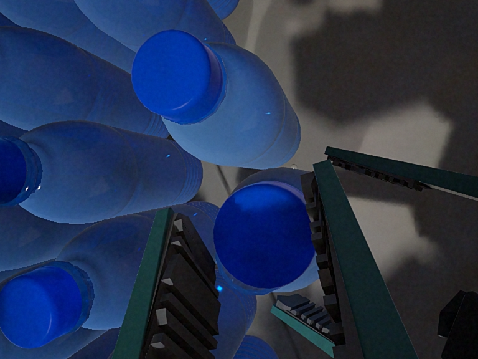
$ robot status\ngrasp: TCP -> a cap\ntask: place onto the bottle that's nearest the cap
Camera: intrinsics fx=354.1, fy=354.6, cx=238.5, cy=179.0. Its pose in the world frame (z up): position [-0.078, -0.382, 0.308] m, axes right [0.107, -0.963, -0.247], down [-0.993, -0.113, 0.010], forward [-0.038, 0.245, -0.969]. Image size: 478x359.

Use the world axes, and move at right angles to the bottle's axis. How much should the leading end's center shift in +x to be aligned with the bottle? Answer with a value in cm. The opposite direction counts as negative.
-0.95
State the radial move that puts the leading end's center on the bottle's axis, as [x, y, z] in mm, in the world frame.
[-9.5, 4.9, 0.0]
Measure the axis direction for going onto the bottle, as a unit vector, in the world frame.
[0.00, 0.00, -1.00]
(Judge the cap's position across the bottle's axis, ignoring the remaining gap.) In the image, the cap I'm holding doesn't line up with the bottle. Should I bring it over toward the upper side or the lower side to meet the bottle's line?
lower
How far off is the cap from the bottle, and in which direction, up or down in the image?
8.9 mm up
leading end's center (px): [270, 229]
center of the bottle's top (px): [252, 256]
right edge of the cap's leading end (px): [320, 231]
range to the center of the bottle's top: 11.2 cm
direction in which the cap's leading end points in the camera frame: [0.25, -0.01, 0.97]
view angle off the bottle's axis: 18°
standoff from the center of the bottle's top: 0.19 cm
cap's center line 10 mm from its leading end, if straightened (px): [264, 234]
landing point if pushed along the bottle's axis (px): [271, 228]
